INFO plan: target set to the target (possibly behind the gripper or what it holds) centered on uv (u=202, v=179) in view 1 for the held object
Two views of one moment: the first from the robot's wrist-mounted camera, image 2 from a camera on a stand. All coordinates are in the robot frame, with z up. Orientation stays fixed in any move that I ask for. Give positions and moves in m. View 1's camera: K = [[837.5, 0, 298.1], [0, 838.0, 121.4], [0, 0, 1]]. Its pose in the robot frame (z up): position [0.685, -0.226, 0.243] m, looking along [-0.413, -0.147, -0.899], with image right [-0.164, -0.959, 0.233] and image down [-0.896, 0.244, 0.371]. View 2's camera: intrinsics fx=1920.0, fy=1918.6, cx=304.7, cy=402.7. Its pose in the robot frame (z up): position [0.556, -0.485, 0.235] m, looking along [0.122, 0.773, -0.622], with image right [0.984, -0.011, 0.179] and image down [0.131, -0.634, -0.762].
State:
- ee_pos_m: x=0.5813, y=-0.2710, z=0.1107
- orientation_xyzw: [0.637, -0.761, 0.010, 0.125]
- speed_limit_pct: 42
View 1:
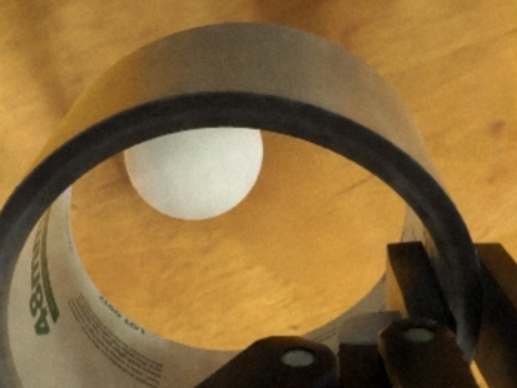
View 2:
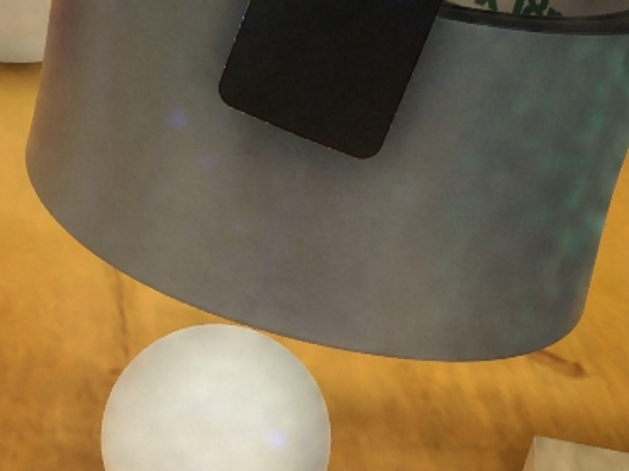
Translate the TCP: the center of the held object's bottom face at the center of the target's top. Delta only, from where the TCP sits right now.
x=-0.0069, y=0.0052, z=-0.0321
